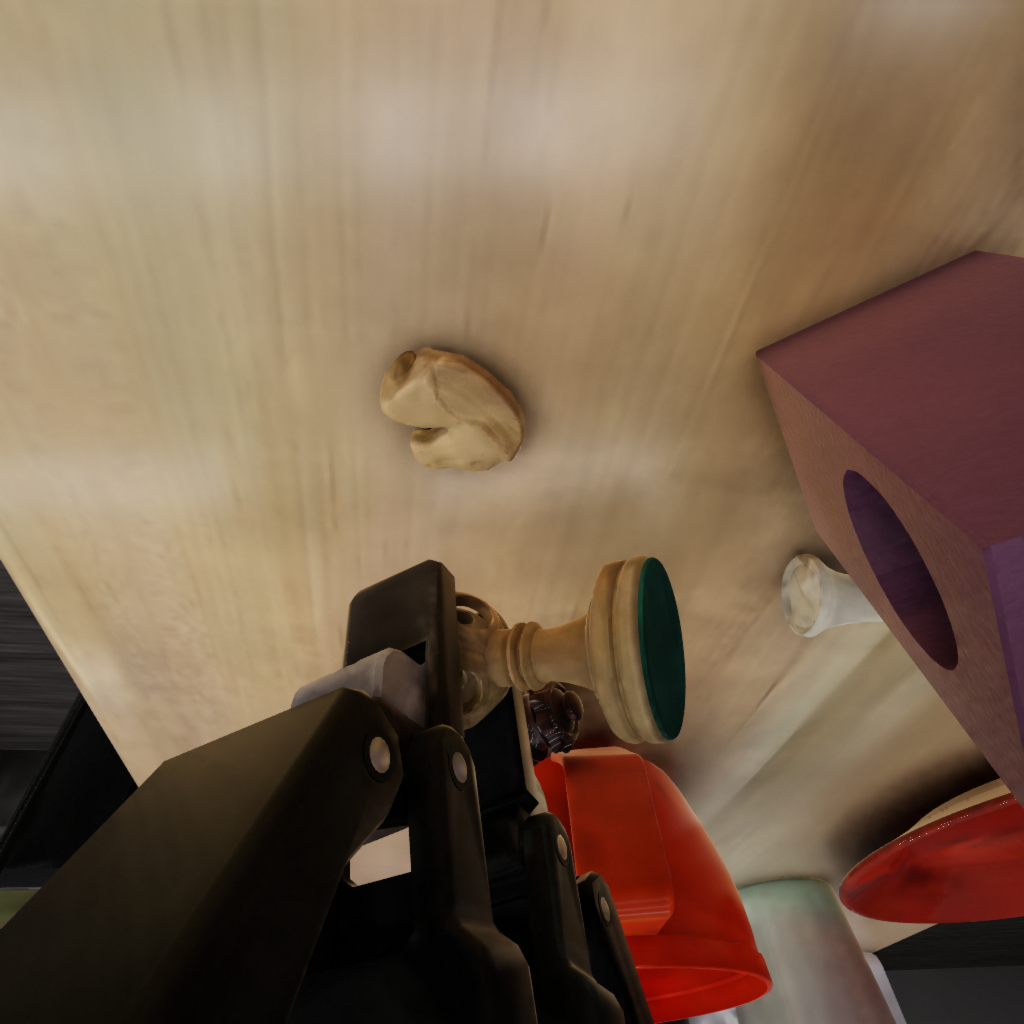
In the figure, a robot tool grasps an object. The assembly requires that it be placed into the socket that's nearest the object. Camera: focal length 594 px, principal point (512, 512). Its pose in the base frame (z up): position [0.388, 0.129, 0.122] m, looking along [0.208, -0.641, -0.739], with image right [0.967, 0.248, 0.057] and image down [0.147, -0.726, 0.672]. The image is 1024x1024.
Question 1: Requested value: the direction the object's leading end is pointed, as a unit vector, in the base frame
[0.74, 0.62, 0.26]

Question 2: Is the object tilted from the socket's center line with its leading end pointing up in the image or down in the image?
Down

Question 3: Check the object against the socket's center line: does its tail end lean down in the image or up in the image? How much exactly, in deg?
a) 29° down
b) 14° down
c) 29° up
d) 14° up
d

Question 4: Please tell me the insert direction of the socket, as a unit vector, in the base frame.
[0.74, 0.68, 0.00]

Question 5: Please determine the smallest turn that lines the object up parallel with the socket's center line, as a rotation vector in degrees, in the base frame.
[-10, 11, 3]

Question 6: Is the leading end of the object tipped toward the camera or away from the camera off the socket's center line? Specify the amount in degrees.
6° toward

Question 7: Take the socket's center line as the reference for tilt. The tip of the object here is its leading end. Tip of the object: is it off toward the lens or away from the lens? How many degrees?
Toward the lens, 6°

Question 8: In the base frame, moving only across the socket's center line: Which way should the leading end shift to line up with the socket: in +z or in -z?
-z

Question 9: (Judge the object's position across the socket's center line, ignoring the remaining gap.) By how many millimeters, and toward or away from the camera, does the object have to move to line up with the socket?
8.1 mm away from the camera.

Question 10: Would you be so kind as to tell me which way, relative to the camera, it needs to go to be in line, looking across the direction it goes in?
Away from the camera

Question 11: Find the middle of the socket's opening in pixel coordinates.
(894, 566)

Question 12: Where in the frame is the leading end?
(666, 645)

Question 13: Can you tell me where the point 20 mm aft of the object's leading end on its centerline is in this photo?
(558, 652)

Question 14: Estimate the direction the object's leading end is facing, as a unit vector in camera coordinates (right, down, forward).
[0.89, -0.16, -0.44]

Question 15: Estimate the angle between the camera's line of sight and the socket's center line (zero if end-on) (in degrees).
78

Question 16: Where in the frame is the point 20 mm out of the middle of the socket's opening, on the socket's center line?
(772, 607)

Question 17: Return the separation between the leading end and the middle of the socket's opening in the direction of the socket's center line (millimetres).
38.4

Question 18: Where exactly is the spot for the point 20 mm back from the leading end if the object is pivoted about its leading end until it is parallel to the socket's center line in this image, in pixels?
(560, 680)

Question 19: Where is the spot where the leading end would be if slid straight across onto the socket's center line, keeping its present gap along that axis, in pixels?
(671, 640)

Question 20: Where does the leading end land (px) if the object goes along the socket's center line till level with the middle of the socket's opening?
(907, 564)
